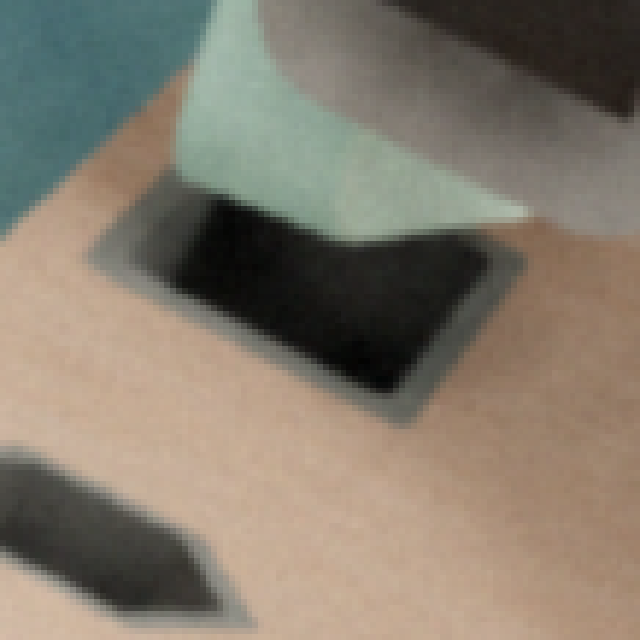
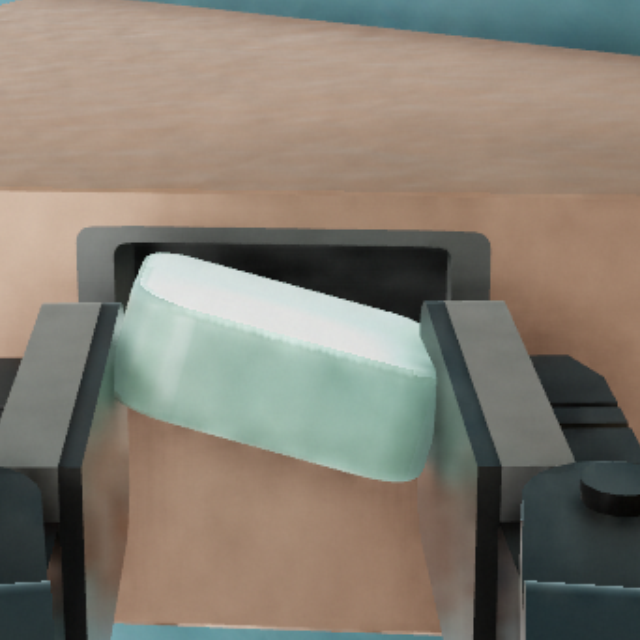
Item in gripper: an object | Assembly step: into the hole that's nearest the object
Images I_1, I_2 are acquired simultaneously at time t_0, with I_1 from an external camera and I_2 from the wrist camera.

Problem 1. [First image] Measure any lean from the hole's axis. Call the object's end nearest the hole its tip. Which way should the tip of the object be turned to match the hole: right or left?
Left
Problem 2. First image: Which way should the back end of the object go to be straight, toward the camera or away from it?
Toward the camera, by 4°.
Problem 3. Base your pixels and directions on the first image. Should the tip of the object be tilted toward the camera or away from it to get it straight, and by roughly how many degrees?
Away from the camera, 4°
